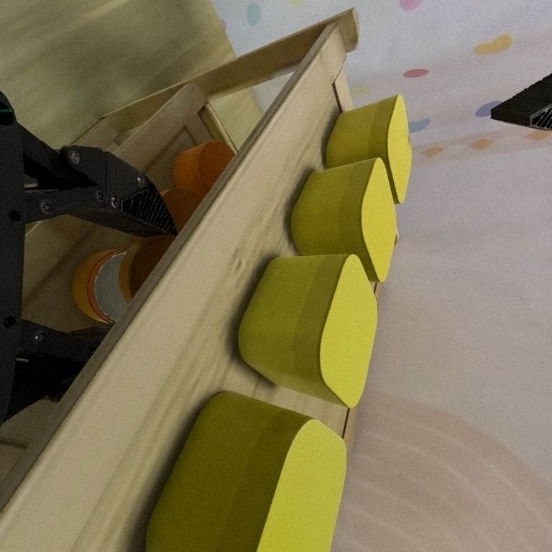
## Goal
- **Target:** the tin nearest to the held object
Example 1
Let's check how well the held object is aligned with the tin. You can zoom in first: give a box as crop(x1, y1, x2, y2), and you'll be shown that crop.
crop(50, 190, 210, 350)
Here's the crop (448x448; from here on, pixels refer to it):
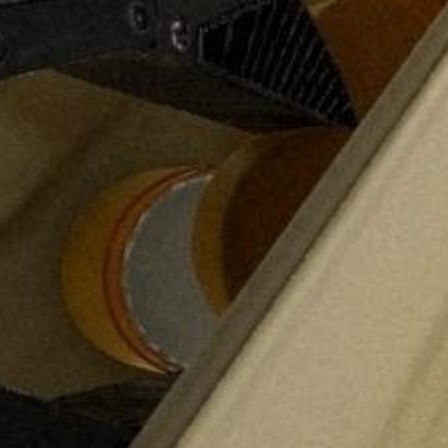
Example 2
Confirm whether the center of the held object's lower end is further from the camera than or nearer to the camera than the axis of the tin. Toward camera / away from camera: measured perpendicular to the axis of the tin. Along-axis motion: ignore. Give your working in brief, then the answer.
Leading end at (307,243), tin at (238,273)
Gap along the axis ≈ 17.8 mm
Pushed straight on, it lands at (264,242)
Its miss has a component of 23.9 px further from the camera
Scale that way ≈ 4.05 px/mm
Offset = 23.9 / 4.05 = 5.9 mm
Final answer: Further
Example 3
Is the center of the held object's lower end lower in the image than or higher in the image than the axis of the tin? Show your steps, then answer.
Leading end at (307,243), tin at (238,273)
Gap along the axis ≈ 17.8 mm
Pushed straight on, it lands at (264,242)
Its miss has a component of 32.5 px toward the top of the picture
Scale that way ≈ 4.18 px/mm
Offset = 32.5 / 4.18 = 7.8 mm
Final answer: Higher
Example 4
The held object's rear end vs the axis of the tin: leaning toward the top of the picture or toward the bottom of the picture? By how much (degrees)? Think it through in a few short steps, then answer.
Leading end at (307,243)
10 mm back along its center line: (334,243)
If it were straight, that would be at (333,244)
The difference has a component of 0.6 px toward the top of the picture
At about 4.49 px/mm, that's 0.6 / 4.49 = 0.1 mm
Its rear end leans asin(0.1 / 10) = 1° that way, so its leading end points toward the bottom of the picture
Final answer: Up, 1°
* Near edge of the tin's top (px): (119,269)
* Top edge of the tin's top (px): (245,167)
